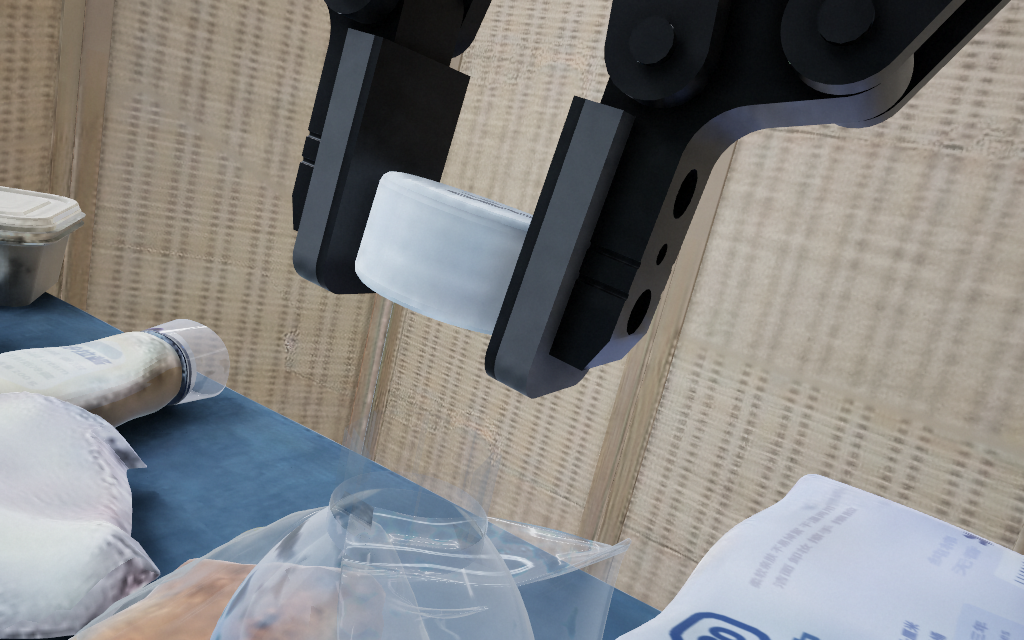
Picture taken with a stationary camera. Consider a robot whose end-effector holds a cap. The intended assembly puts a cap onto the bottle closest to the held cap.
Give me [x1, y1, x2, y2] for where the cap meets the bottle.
[200, 150, 600, 550]
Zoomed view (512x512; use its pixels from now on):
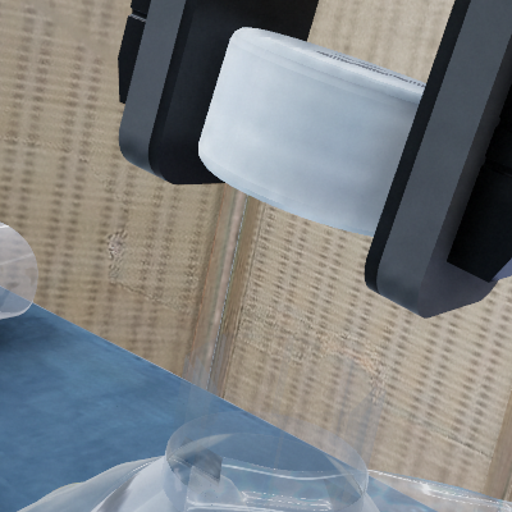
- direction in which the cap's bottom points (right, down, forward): [-0.33, 0.92, 0.20]
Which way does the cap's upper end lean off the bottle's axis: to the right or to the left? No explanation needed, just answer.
right
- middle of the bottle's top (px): (287, 372)
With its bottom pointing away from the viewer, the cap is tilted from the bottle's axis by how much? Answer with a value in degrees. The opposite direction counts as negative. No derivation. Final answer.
-1
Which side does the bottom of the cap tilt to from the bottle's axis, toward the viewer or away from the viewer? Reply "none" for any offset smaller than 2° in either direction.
none
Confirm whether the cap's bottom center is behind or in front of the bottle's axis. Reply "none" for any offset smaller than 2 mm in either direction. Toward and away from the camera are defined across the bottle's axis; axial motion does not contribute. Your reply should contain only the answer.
none
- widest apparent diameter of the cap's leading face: 259 px
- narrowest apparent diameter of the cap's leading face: 53 px
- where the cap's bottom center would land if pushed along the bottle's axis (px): (285, 372)
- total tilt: 7°
